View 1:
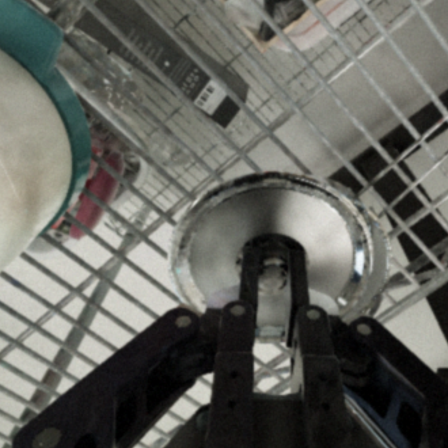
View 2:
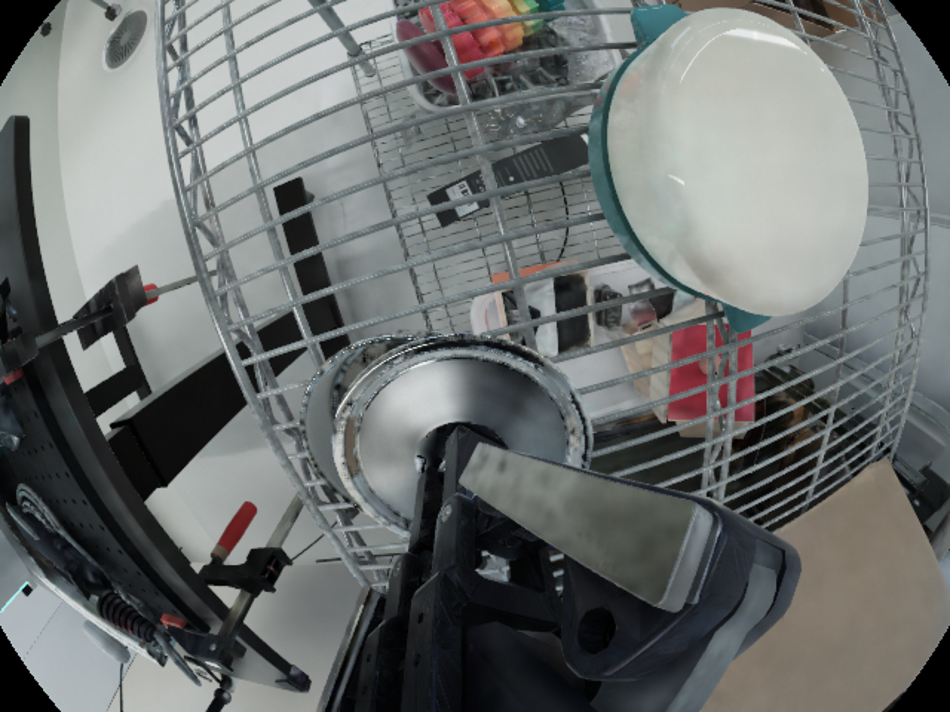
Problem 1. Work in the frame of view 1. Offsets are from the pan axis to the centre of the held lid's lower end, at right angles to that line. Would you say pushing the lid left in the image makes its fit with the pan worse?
Yes
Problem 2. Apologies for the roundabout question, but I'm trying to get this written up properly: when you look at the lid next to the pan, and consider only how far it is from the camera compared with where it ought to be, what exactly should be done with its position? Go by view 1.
Move it farther from the camera
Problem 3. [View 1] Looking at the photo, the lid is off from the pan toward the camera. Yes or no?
Yes
